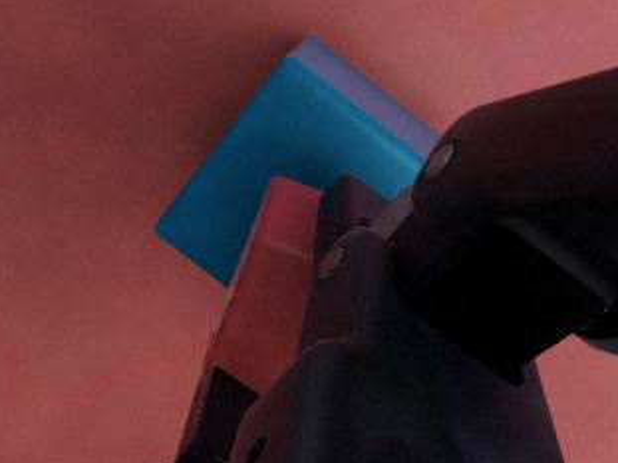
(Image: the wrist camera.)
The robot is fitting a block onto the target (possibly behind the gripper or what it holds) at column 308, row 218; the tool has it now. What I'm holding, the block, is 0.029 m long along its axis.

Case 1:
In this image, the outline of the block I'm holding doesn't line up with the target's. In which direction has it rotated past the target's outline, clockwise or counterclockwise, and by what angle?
Counterclockwise, 16.9°.
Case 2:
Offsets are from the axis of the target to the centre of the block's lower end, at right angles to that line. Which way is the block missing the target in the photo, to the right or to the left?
It's missing it to the right.
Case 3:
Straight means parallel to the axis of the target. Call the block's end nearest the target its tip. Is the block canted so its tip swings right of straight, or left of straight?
Left
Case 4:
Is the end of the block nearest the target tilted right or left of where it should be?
left
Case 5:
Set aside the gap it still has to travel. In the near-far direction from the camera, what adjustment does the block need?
Move it nearer the camera.
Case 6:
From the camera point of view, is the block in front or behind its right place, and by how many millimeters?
Behind, 4.5 mm
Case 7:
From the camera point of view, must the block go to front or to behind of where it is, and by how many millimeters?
To front, 4.5 mm
